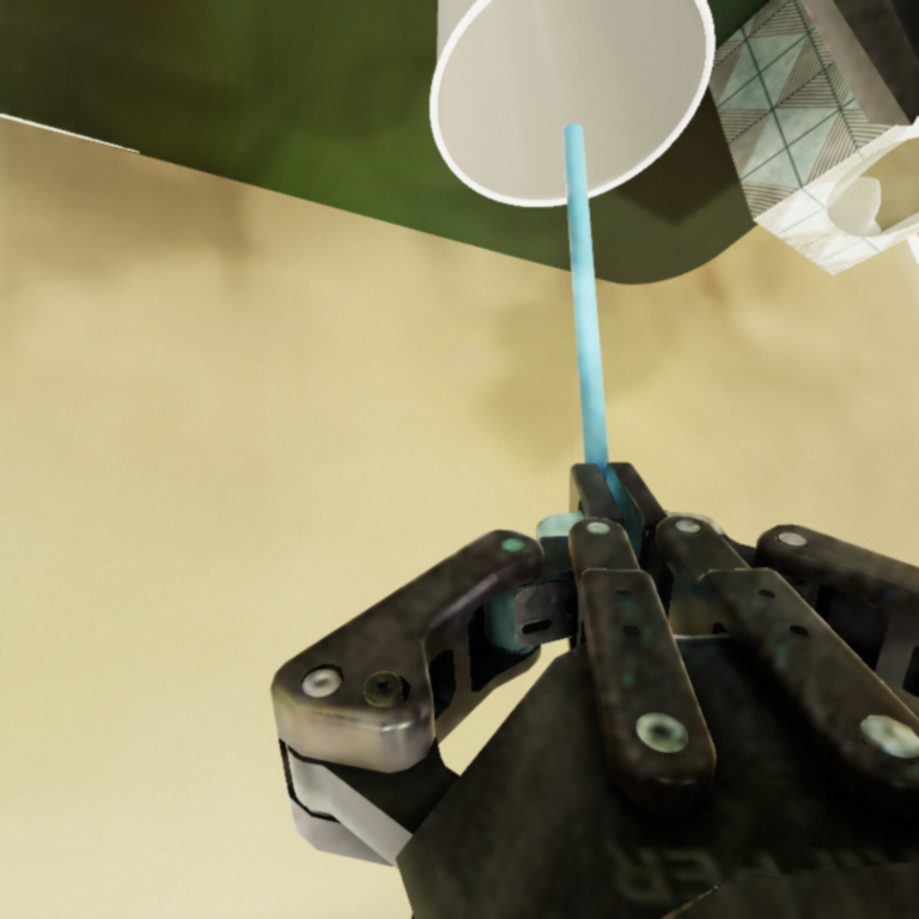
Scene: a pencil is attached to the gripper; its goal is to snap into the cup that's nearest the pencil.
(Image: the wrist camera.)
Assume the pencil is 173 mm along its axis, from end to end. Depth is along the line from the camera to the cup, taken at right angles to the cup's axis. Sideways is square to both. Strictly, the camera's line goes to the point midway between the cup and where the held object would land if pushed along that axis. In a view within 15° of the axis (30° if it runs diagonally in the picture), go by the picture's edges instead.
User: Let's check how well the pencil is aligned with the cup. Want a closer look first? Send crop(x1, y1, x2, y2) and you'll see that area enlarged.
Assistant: crop(320, 0, 780, 460)
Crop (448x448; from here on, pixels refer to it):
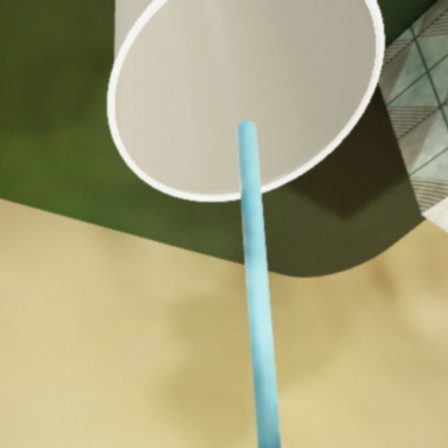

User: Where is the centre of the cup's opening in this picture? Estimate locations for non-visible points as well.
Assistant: (242, 102)

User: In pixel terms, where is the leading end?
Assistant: (245, 126)

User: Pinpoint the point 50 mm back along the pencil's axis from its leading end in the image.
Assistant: (255, 252)

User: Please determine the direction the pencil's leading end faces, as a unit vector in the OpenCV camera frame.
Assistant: [-0.01, -0.96, 0.28]

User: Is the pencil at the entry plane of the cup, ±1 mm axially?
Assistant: no

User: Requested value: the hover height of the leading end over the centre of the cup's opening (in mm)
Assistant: 17.5 mm

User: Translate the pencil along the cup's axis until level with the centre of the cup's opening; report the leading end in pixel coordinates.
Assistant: (237, 90)

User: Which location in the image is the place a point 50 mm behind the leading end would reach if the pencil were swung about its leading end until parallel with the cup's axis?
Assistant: (272, 243)

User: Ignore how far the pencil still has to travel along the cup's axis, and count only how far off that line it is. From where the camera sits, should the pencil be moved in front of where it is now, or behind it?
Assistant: behind

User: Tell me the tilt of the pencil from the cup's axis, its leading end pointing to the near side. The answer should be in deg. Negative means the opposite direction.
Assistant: 2

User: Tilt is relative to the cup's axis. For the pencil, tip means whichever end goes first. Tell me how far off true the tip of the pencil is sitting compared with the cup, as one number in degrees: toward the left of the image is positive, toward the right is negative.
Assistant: -7°

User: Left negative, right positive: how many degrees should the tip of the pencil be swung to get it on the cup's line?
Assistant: -7°
